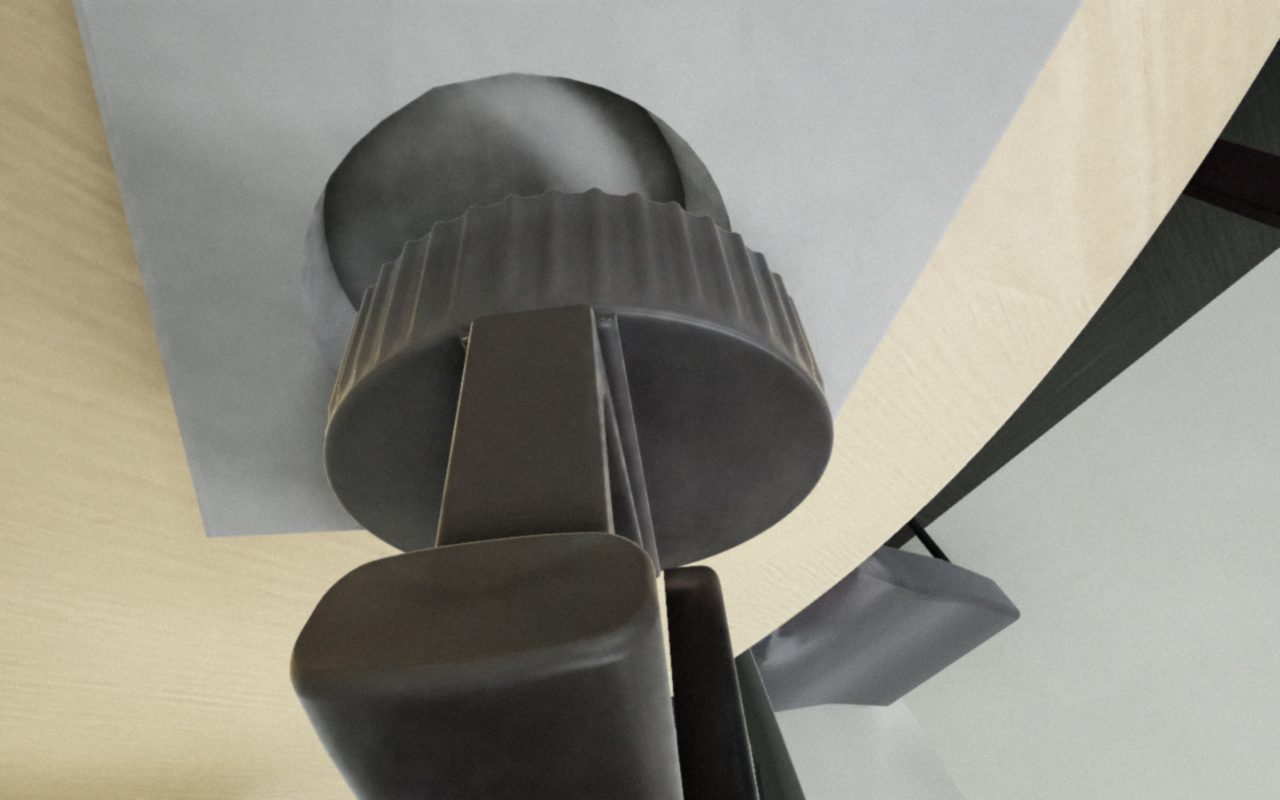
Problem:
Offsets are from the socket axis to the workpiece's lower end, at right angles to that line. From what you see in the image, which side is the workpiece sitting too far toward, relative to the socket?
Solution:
The right
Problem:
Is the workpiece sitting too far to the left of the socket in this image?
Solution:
No
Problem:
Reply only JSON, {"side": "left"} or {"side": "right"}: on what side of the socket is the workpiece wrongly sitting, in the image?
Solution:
{"side": "right"}
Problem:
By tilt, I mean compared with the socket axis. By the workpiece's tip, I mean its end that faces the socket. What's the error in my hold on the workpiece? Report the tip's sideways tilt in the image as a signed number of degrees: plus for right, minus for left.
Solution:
12.5°
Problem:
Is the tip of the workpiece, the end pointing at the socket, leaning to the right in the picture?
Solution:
Yes
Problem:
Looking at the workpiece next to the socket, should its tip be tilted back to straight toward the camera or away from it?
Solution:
Its tip should be tilted back away from the camera.
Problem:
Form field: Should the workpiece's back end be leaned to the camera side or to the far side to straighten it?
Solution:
The back end should be leaned 9.4° to the camera side.
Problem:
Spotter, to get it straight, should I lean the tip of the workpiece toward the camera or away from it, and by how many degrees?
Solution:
Away from the camera, 9.4°
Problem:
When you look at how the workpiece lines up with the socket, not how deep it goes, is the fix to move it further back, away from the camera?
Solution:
No
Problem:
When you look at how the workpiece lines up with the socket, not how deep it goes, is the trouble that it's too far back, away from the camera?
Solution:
Yes
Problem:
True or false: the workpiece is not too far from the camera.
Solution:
False
